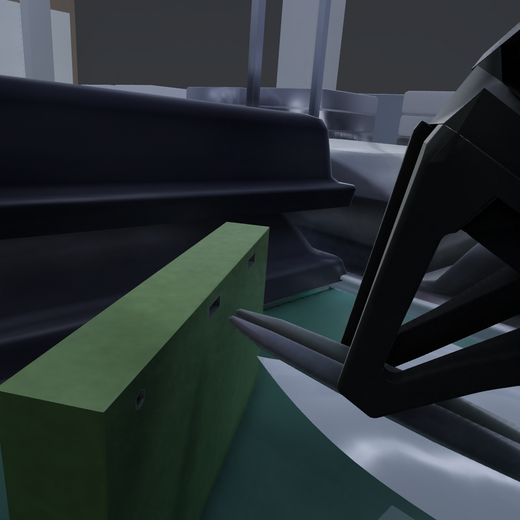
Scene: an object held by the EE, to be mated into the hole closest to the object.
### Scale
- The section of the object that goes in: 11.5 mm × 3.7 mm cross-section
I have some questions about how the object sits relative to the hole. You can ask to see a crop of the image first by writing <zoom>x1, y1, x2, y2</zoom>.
<zoom>170, 220, 360, 410</zoom>
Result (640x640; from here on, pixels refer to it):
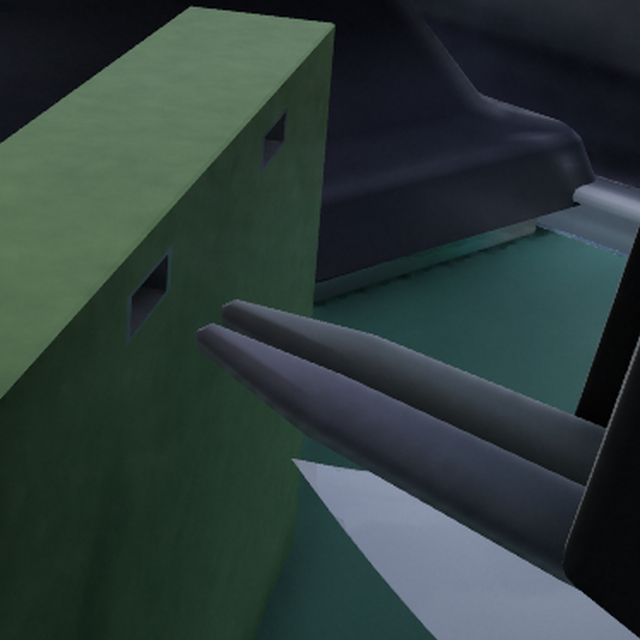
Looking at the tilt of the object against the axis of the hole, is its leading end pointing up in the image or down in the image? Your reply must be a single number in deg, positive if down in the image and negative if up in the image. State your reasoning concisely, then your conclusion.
Leading end at (206,319)
30 mm back along its center line: (483,452)
If it were straight, that would be at (508,366)
The difference has a component of 89.3 px down in the image
At about 10.55 px/mm, that's 89.3 / 10.55 = 8.5 mm
Its back end leans asin(8.5 / 30) = 16° that way, so its leading end points up in the image
Final answer: -16
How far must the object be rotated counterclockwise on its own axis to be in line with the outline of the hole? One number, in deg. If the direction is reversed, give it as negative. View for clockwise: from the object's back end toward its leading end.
-8
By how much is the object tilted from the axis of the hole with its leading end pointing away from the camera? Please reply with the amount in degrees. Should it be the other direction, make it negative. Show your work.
If it were straight, the object would be seen about 77° from end-on
It's seen about 81° from end-on
Its back end leans 81 - 77 = 4° away from the camera, so its leading end points towards the camera
Final answer: -4
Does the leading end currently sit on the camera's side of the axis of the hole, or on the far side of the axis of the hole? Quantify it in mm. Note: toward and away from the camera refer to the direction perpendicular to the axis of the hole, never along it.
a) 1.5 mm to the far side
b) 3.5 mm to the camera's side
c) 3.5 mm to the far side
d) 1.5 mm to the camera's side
b
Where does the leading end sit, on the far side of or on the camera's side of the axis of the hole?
camera's side
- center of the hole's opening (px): (149,294)
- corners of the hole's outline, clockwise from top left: (168,252), (166,291), (130,337), (131,296)
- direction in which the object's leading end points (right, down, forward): [-0.90, -0.41, 0.15]
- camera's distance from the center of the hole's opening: 15.8 cm
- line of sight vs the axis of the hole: 75 deg
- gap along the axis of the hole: 7.1 mm
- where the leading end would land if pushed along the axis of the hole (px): (137,308)
